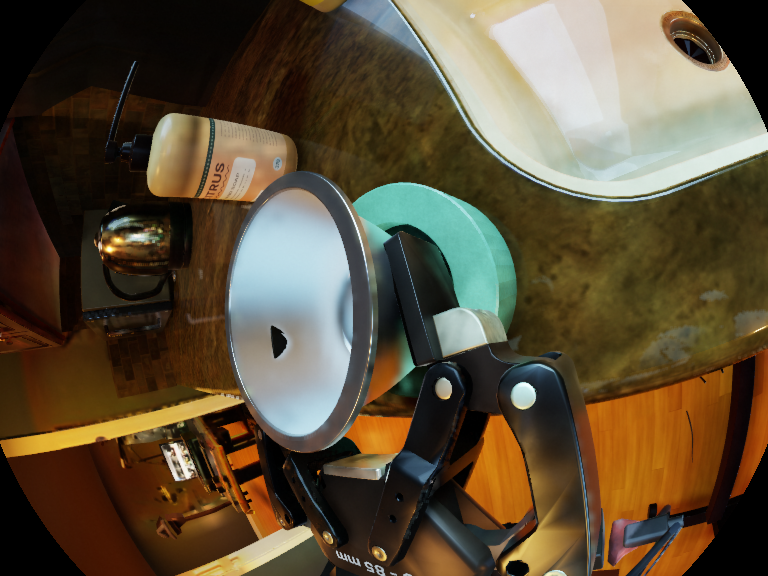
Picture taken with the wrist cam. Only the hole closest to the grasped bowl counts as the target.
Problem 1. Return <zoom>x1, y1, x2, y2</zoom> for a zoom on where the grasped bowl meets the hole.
<zoom>170, 120, 500, 450</zoom>
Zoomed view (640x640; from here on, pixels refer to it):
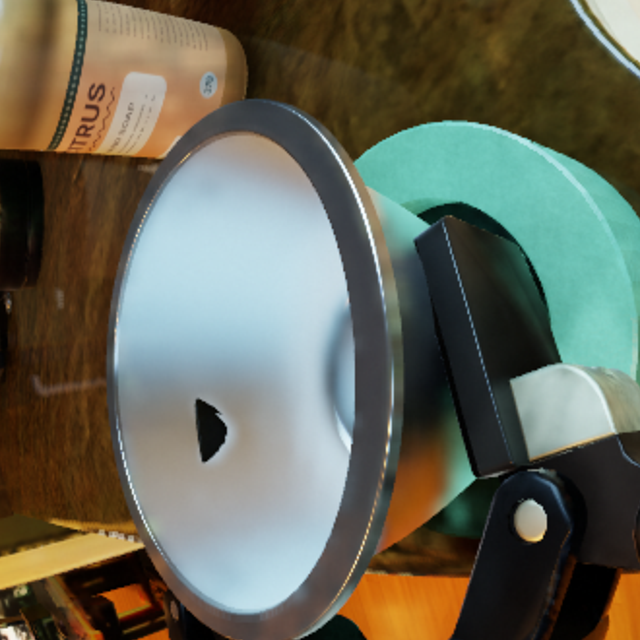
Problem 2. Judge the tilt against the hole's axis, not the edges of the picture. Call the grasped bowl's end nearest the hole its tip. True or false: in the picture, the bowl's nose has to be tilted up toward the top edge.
True
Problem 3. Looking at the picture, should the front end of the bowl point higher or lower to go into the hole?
higher
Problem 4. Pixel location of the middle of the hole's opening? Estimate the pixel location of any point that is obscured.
(426, 336)
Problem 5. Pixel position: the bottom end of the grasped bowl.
(413, 370)
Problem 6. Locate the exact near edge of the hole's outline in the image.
(548, 308)
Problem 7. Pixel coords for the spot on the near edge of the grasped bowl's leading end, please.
(521, 350)
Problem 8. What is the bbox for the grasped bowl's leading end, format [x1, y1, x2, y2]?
[331, 247, 523, 492]
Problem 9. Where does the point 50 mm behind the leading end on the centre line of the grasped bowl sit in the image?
(228, 372)
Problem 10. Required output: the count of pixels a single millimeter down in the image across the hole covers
4.1
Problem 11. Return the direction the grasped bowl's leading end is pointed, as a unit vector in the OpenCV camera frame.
[0.64, 0.05, 0.77]
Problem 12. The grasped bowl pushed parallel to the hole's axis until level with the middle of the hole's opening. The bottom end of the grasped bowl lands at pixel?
(429, 366)
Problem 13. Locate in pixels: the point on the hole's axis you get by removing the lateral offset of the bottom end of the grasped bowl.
(410, 339)
